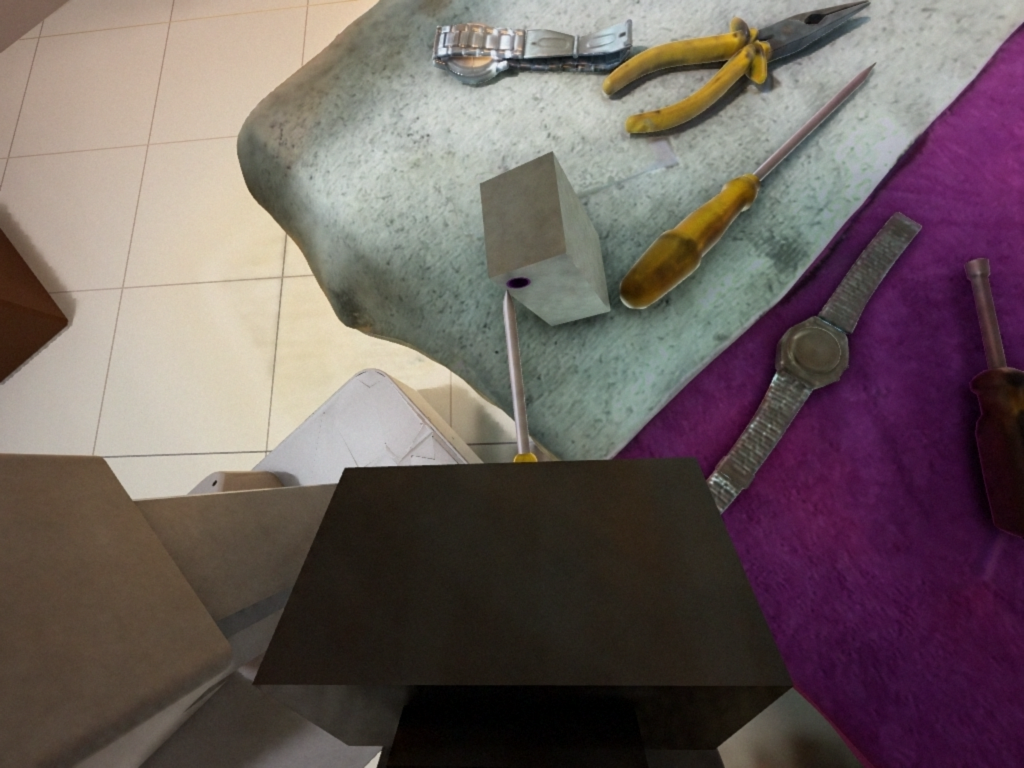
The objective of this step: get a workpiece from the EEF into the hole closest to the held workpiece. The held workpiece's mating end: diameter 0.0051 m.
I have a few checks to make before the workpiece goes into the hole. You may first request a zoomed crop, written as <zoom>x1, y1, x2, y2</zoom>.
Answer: <zoom>470, 260, 570, 360</zoom>
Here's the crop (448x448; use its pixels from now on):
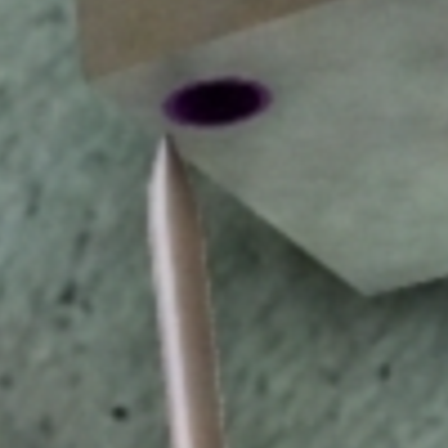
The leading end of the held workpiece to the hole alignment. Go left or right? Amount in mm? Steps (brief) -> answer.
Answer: Leading end at (165, 135), hole at (217, 103)
Gap along the axis ≈ 1.8 mm
Pushed straight in, it lands at (163, 117)
Its miss has a component of 54.7 px left
Scale that way ≈ 10.44 px/mm
Offset = 54.7 / 10.44 = 5.2 mm
Answer: 5.2 mm right
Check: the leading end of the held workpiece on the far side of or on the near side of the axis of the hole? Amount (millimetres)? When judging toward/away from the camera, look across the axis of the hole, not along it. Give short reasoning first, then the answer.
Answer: Leading end at (165, 135), hole at (217, 103)
Gap along the axis ≈ 1.8 mm
Pushed straight in, it lands at (163, 117)
Its miss has a component of 8.0 px to the far side
Scale that way ≈ 4.65 px/mm
Offset = 8.0 / 4.65 = 1.7 mm
Answer: 1.7 mm to the far side
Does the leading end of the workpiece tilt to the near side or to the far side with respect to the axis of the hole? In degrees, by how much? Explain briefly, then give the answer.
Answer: Leading end at (165, 135)
20 mm back along its center line: (186, 339)
If it were straight, that would be at (185, 332)
The difference has a component of 9.0 px to the far side
At about 3.44 px/mm, that's 9.0 / 3.44 = 2.6 mm
Its rear end leans asin(2.6 / 20) = 7° that way, so its leading end points to the near side
Answer: 7° to the near side
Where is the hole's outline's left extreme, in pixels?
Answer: (172, 108)
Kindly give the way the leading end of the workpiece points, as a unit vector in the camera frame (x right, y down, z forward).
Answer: [-0.10, -0.99, 0.08]
